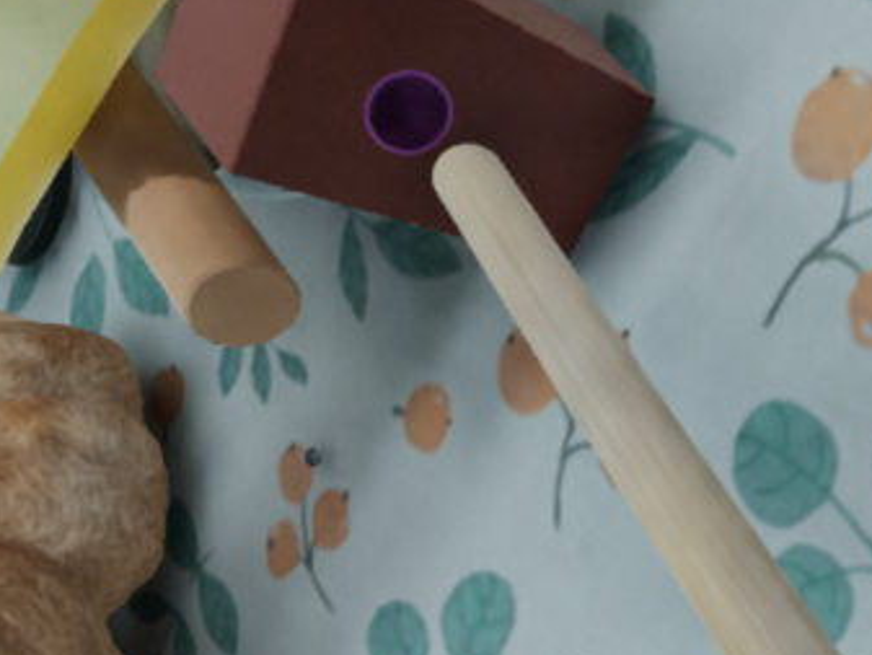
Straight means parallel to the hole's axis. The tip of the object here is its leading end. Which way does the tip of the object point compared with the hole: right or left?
Right
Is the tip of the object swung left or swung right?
It's swung right.
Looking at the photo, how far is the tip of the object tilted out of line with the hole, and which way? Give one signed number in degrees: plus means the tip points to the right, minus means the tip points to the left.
5°
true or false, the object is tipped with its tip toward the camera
false
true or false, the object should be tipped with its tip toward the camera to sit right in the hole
true
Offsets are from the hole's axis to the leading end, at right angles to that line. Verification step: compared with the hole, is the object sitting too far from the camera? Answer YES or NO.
YES
